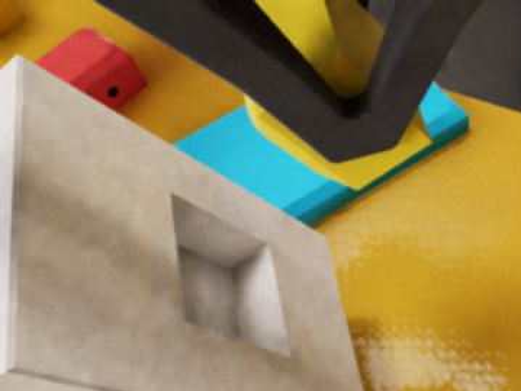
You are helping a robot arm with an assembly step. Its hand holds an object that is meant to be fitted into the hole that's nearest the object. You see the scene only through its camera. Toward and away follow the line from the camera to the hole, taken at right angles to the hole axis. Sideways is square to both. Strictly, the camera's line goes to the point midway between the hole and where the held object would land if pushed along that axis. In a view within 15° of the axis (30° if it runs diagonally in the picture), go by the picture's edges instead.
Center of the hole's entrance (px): (232, 277)
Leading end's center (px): (281, 112)
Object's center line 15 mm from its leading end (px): (335, 72)
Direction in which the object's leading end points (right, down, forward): [-0.80, 0.46, 0.39]
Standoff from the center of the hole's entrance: 34.2 mm
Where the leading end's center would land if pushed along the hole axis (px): (172, 191)
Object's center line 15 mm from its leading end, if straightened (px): (336, 72)
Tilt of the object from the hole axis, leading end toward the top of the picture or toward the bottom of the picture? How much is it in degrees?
0 degrees
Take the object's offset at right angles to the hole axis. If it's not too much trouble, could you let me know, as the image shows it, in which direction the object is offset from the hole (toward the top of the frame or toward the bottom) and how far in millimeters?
Toward the top of the frame, 24.4 mm
